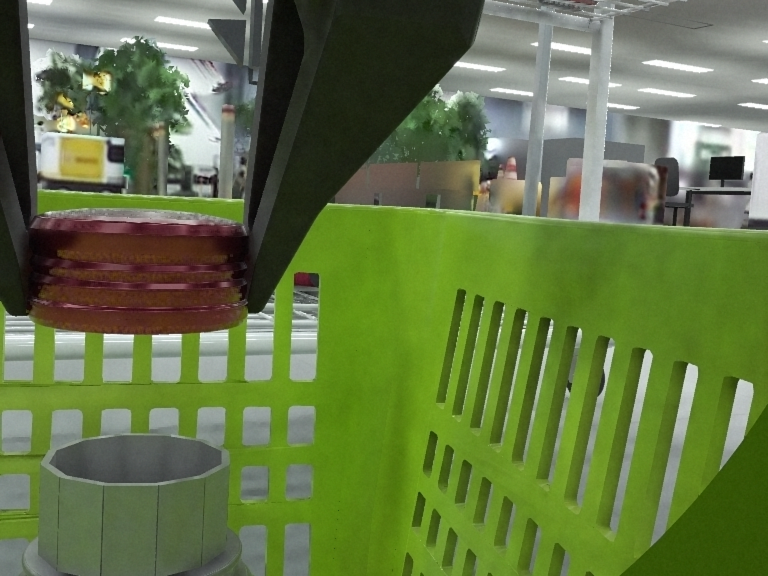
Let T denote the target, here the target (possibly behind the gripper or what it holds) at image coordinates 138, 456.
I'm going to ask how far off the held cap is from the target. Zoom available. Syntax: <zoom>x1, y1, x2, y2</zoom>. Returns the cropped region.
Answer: <zoom>0, 150, 420, 570</zoom>
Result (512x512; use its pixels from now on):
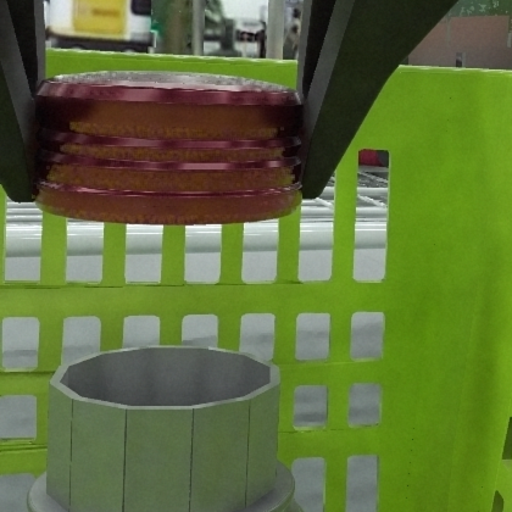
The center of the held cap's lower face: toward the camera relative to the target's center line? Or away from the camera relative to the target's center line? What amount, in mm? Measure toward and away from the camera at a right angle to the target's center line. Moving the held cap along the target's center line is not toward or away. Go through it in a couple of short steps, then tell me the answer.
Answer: Lower end at (169, 208), target at (168, 373)
Gap along the axis ≈ 24.2 mm
Pushed straight on, it lands at (164, 365)
Its miss has a component of 8.5 px away from the camera
Scale that way ≈ 1.87 px/mm
Offset = 8.5 / 1.87 = 4.5 mm
So: Away, 4.5 mm
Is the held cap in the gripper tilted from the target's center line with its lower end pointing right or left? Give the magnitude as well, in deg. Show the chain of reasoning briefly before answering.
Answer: Lower end at (169, 208)
20 mm back along its center line: (174, 75)
If it were straight, that would be at (174, 75)
The difference has a component of 0.0 px right
At about 6.98 px/mm, that's 0.0 / 6.98 = 0.0 mm
Its rear end leans asin(0.0 / 20) = 0° that way
So: 0°
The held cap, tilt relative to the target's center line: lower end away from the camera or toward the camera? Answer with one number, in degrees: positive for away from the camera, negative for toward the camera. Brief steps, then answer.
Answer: If it were straight, the held cap would be seen about 82° from end-on
It's seen about 82° from end-on
Its rear end leans 82 - 82 = 0°
So: 0
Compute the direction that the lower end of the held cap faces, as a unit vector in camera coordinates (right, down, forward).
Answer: [-0.06, 0.99, 0.10]
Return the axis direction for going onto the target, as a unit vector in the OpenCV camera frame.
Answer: [-0.06, 0.99, 0.09]
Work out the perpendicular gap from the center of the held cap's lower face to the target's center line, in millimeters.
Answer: 4.6 mm
